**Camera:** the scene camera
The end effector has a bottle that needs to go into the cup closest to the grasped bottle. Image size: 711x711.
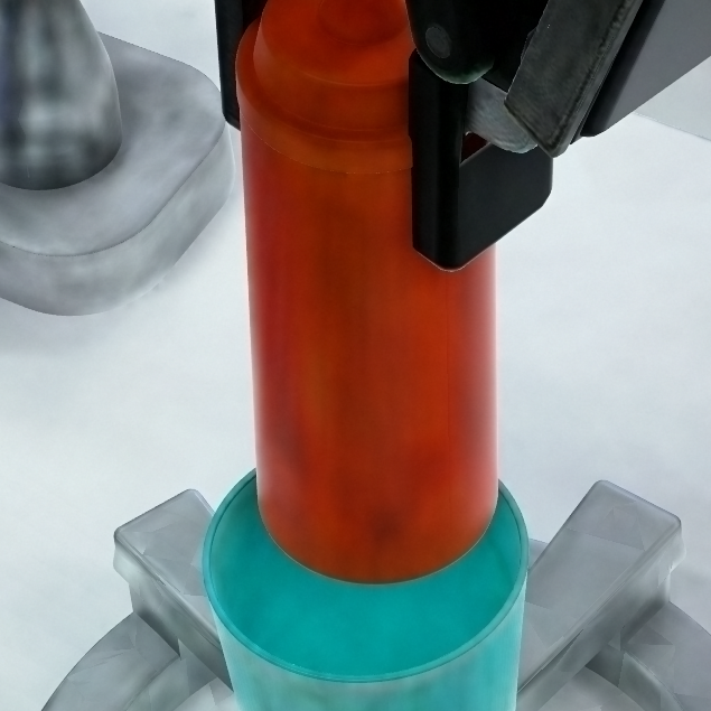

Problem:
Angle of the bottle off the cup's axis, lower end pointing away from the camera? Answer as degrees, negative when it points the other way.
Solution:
-0.3
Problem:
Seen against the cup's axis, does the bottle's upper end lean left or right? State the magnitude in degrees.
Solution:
Right, 0.9 deg
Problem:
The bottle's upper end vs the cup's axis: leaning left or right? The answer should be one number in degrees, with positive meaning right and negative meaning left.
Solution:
0.9
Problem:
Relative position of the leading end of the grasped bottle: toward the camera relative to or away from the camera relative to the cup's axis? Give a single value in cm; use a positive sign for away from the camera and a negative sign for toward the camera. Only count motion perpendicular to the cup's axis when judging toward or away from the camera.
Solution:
0.77
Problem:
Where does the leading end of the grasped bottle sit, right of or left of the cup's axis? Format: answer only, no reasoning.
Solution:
Right
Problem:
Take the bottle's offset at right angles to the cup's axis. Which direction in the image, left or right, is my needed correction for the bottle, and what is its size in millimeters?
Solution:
Left, 2.6 mm
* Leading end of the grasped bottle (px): [377, 498]
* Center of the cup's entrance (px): [364, 552]
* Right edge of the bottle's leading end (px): [497, 490]
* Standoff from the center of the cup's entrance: 0.33 cm
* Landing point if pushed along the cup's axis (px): [378, 512]
